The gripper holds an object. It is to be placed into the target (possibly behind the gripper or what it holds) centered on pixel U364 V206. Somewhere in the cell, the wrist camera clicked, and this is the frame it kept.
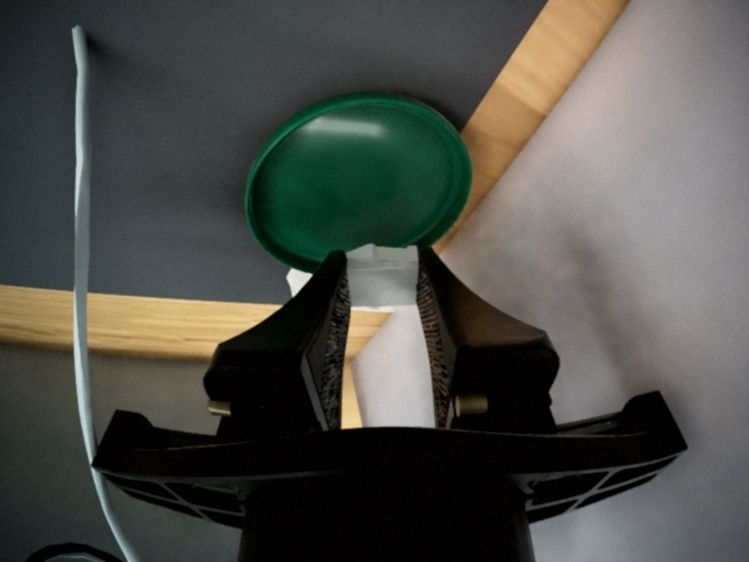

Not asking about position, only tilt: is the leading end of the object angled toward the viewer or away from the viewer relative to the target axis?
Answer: away
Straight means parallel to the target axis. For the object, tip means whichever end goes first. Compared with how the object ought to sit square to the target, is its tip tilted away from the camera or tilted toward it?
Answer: Away from the camera
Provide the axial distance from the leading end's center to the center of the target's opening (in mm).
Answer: 16.8 mm
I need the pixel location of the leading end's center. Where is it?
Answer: (381, 270)
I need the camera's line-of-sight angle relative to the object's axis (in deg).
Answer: 48.2 degrees
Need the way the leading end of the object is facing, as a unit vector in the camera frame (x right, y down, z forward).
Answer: [-0.01, -0.76, 0.64]
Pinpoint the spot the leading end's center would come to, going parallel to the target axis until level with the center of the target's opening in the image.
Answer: (371, 238)
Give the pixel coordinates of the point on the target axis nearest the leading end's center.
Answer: (374, 239)
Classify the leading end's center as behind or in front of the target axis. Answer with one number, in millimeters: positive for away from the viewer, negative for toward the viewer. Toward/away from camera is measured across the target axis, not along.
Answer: 19.1
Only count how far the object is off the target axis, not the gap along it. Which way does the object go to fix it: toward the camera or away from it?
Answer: Toward the camera, 19.1 mm.
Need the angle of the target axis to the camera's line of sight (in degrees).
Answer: 44.3 degrees
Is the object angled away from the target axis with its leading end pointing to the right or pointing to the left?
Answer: right
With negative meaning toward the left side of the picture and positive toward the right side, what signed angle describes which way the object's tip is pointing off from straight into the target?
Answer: +11.1°
